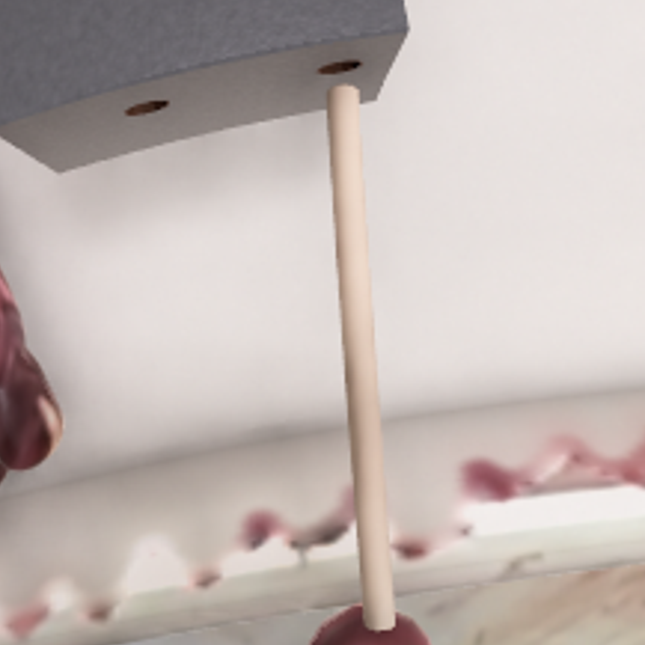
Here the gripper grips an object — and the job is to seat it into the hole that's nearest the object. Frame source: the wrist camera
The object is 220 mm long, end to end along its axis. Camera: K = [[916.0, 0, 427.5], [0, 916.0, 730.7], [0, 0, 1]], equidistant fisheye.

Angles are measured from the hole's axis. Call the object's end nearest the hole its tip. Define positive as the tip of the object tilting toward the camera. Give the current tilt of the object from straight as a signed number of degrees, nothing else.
-8

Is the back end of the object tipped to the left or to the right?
left

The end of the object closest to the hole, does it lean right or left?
It leans right.
